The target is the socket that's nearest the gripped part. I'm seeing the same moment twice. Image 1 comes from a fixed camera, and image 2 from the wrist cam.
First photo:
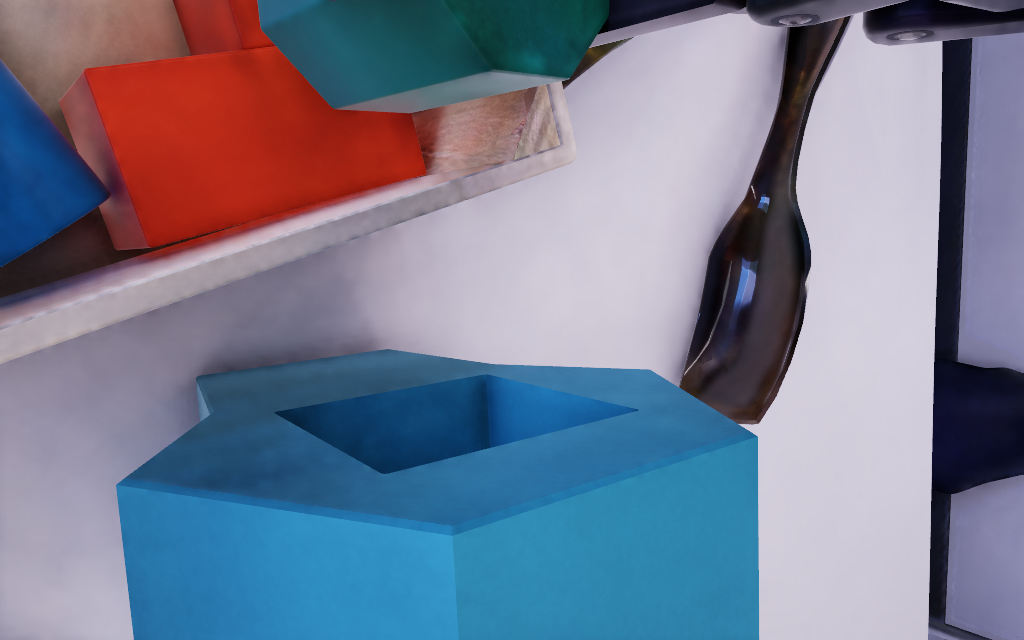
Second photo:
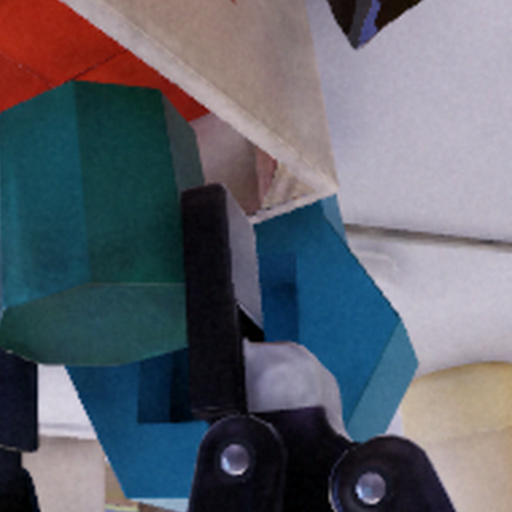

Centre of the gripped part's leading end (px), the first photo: (442, 95)
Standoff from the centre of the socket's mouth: 50.0 mm
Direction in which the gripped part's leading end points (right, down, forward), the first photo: [0.06, 0.98, 0.17]
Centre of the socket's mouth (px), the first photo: (448, 411)
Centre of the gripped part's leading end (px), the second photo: (145, 266)
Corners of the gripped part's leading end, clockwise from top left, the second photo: (96, 199), (174, 170), (203, 343), (114, 368)
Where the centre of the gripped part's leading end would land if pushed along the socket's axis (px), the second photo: (225, 337)
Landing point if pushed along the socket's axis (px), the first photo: (460, 408)
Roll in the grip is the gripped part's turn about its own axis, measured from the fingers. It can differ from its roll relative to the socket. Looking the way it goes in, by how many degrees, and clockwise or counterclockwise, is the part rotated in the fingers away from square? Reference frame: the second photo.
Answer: It's rotated 6° counterclockwise away from square.
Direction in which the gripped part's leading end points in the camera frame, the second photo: [0.45, 0.43, 0.78]
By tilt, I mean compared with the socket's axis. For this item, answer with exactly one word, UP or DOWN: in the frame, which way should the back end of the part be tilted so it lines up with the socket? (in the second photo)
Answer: UP
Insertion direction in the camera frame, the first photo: [0.05, 0.99, 0.11]
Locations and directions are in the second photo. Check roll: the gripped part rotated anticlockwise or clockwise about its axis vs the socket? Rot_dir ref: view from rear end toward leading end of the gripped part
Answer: Anticlockwise
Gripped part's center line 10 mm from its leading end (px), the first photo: (438, 28)
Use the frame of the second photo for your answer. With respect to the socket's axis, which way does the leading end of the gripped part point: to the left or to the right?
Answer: Right
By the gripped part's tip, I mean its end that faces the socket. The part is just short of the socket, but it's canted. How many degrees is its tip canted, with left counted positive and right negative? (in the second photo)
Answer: -2°
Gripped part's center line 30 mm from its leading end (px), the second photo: (67, 209)
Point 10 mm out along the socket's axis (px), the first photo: (444, 350)
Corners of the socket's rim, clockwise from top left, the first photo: (272, 412), (486, 374), (640, 410), (383, 474)
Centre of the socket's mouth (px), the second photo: (216, 338)
